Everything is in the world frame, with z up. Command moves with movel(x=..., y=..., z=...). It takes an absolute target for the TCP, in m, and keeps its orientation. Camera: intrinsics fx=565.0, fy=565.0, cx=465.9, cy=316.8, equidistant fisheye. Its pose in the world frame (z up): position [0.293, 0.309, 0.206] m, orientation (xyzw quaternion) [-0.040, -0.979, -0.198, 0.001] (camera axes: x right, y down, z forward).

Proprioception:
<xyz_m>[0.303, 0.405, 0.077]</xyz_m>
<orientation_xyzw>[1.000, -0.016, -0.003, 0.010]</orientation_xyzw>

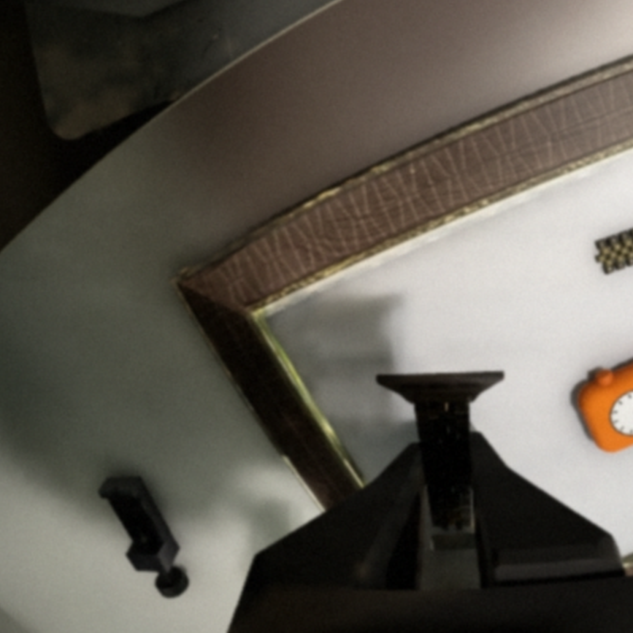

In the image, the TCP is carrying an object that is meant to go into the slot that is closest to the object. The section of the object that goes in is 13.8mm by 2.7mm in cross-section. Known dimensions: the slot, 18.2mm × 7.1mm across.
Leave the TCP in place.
movel(x=0.303, y=0.405, z=0.077)
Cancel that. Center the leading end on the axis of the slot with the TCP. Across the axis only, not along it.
movel(x=0.301, y=0.405, z=0.079)
